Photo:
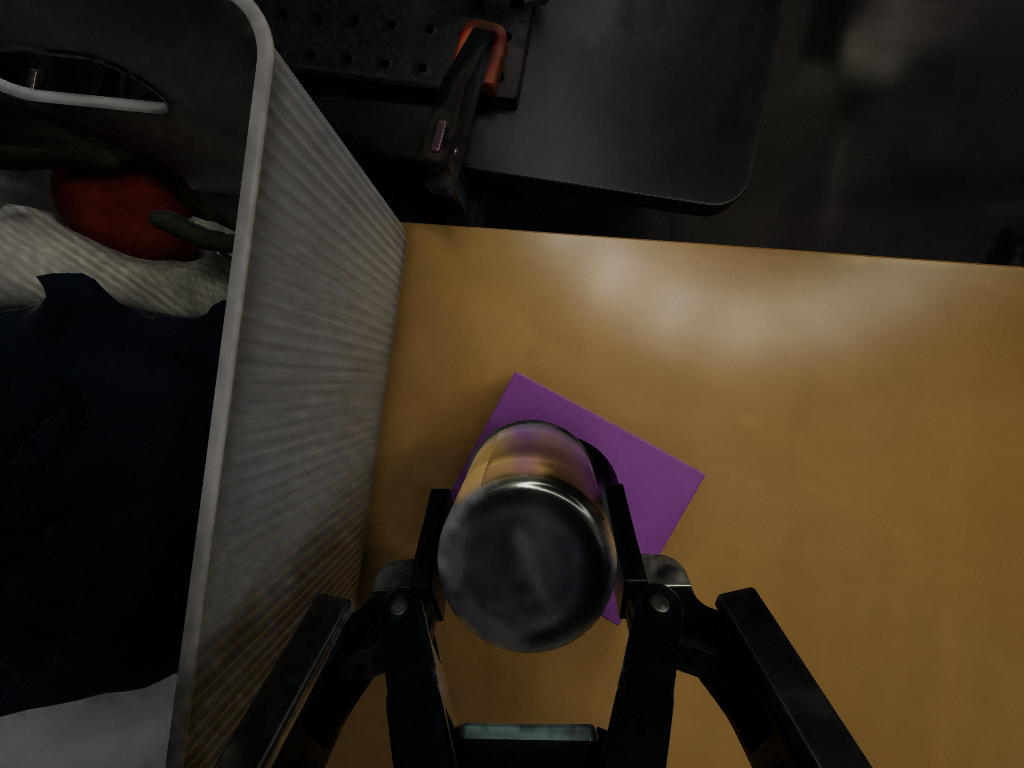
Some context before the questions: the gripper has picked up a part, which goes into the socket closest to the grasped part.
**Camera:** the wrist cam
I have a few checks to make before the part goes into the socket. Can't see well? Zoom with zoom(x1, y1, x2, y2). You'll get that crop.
zoom(380, 340, 660, 620)
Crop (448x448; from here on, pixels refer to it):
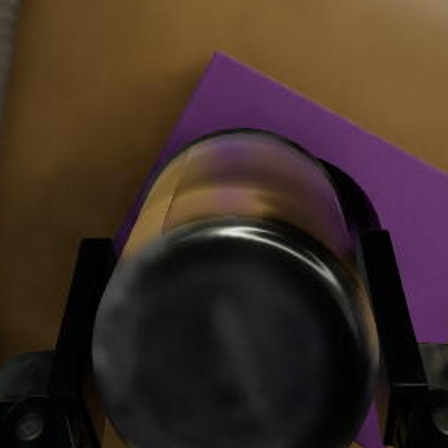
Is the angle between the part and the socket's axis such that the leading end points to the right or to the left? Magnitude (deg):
Left, 1°
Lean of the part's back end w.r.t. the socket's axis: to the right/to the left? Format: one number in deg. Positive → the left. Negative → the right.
-1
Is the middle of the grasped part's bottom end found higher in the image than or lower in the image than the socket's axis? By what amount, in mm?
Higher, 10.9 mm
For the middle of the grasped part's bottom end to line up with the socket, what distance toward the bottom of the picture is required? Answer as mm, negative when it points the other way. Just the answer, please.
+10.9
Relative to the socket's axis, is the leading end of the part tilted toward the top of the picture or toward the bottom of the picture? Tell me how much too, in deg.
Down, 1°
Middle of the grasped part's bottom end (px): (242, 233)
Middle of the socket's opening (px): (285, 249)
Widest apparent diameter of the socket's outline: 197 px
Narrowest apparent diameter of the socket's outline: 191 px
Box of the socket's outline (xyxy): [189, 152, 384, 345]
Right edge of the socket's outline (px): (384, 251)
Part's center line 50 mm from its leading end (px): (238, 285)
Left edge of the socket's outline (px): (188, 246)
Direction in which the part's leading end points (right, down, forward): [0.06, 0.00, 1.00]
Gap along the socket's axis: 21.5 mm
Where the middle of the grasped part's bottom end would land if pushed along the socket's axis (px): (244, 217)
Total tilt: 1°
